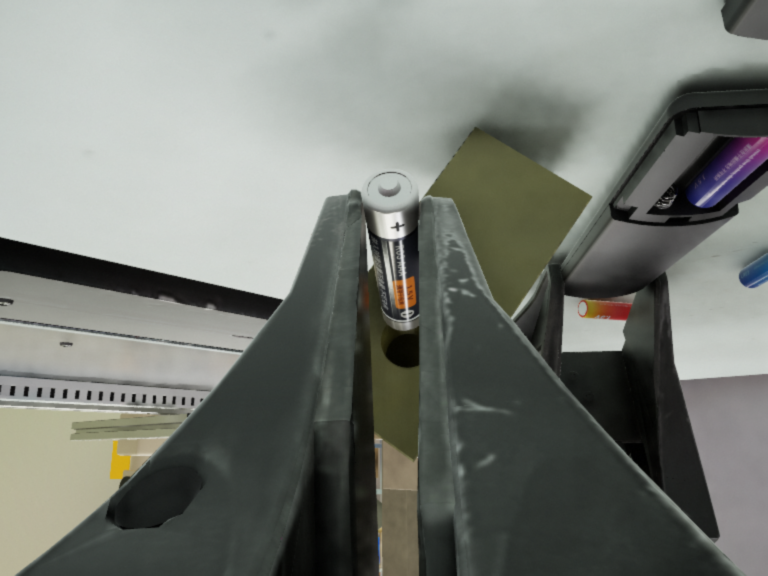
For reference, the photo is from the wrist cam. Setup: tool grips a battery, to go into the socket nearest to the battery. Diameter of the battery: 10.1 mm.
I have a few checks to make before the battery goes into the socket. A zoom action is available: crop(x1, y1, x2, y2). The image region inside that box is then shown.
crop(290, 190, 490, 390)
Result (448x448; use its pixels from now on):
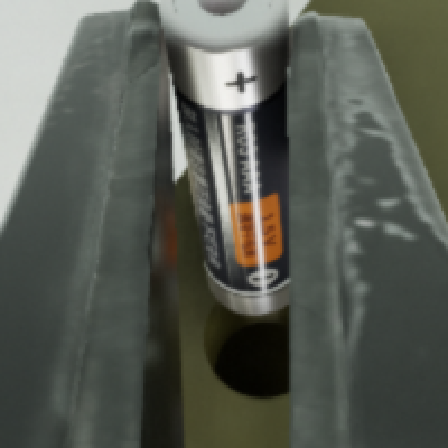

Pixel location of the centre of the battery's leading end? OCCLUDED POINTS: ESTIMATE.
(256, 275)

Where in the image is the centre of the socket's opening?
(263, 338)

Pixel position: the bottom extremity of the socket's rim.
(263, 398)

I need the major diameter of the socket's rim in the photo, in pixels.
120 px

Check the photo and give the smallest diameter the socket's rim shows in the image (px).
117 px

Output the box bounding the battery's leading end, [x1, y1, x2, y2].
[207, 234, 305, 318]

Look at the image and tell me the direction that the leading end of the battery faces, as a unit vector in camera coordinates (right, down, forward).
[0.09, 0.54, 0.83]

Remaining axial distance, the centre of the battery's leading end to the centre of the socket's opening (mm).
Unclear from nearly end-on: about 1 to 17 mm. A side view would settle it.

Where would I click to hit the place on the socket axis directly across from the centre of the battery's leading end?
(262, 329)

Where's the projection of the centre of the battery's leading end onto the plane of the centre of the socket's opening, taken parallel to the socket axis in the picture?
(257, 286)

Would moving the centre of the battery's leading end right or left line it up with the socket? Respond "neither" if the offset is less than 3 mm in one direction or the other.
neither

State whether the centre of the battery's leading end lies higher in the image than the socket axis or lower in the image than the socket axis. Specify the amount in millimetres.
Higher, 5.6 mm

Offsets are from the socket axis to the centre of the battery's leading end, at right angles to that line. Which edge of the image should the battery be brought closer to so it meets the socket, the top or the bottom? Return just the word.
bottom

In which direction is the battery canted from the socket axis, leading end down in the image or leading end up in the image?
Down
